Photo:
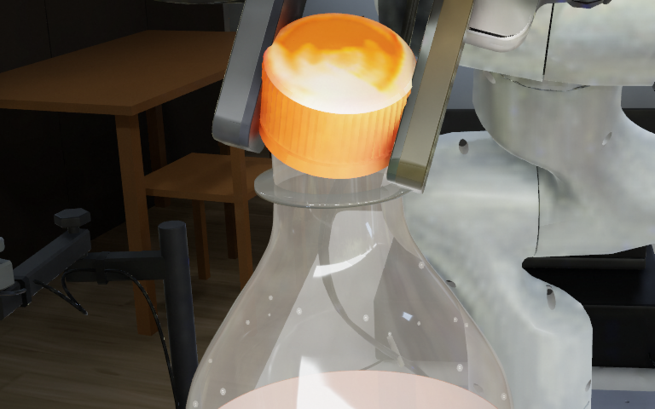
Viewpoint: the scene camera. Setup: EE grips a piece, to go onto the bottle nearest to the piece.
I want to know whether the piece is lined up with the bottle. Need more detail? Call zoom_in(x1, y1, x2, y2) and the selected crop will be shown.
zoom_in(210, 10, 480, 280)
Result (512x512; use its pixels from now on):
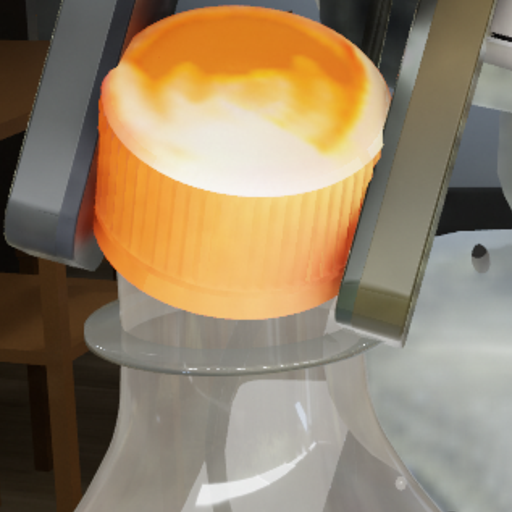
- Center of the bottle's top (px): (240, 313)
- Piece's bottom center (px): (234, 217)
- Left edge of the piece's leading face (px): (90, 211)
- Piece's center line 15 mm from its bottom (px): (247, 104)
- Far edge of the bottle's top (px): (238, 272)
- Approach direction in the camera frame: [0.05, 0.95, 0.30]
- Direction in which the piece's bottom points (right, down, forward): [-0.08, 0.68, 0.73]
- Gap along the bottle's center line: 10.4 mm
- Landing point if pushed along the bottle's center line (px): (239, 314)

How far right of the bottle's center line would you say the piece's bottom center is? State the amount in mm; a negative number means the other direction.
-0.2

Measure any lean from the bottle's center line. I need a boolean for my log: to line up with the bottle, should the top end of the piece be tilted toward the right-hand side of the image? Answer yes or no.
no

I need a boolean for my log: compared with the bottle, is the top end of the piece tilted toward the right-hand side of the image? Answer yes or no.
yes

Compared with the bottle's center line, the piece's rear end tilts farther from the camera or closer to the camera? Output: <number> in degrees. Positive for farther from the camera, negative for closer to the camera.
-29

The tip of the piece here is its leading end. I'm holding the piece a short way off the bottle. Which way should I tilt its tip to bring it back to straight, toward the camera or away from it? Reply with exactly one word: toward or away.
toward
